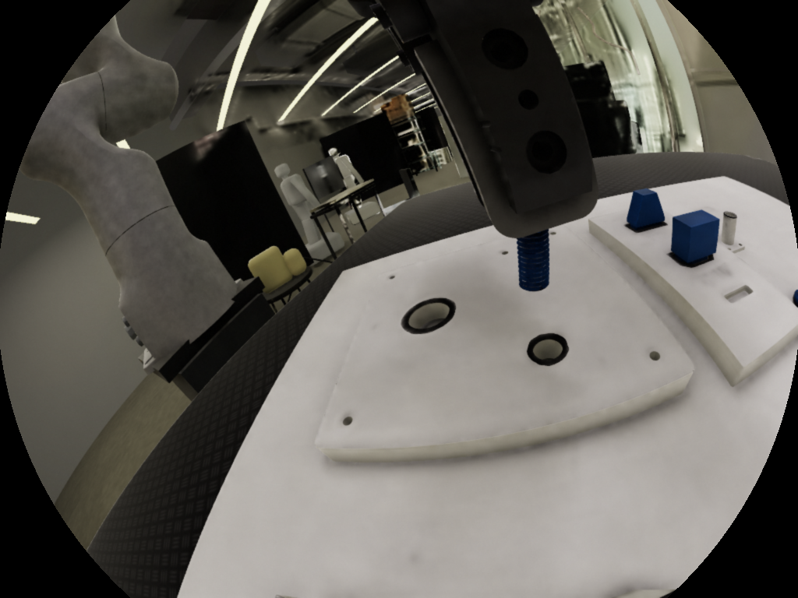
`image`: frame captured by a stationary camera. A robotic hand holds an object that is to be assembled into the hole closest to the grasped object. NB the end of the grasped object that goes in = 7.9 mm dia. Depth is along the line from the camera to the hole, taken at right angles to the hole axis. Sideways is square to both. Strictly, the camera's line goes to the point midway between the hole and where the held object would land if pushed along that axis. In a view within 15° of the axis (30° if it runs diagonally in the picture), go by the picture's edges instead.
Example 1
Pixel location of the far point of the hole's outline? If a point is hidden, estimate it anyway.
(546, 337)

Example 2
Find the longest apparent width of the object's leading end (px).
30 px

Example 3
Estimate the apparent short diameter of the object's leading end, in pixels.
16 px

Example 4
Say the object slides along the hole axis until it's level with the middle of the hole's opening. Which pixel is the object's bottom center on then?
(540, 342)

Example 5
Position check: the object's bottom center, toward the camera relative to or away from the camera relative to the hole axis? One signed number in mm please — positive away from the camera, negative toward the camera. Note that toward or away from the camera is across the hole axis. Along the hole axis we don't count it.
2.9

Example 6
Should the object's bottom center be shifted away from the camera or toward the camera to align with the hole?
Toward

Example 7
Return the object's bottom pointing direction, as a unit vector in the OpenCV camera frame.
[0.26, 0.82, 0.51]

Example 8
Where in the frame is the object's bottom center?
(534, 283)

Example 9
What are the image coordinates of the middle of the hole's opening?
(547, 348)

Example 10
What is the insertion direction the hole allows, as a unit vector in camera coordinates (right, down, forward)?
[0.37, 0.81, 0.47]

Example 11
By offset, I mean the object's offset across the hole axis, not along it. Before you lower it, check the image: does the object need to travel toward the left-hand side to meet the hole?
No

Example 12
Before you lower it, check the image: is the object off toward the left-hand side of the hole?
Yes

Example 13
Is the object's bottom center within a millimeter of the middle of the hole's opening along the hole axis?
No

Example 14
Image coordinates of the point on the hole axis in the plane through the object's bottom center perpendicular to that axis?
(543, 288)

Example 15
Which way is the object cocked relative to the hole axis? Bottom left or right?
Left

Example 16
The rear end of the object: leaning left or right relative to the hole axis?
Right

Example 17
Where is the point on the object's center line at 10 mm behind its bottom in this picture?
(533, 247)
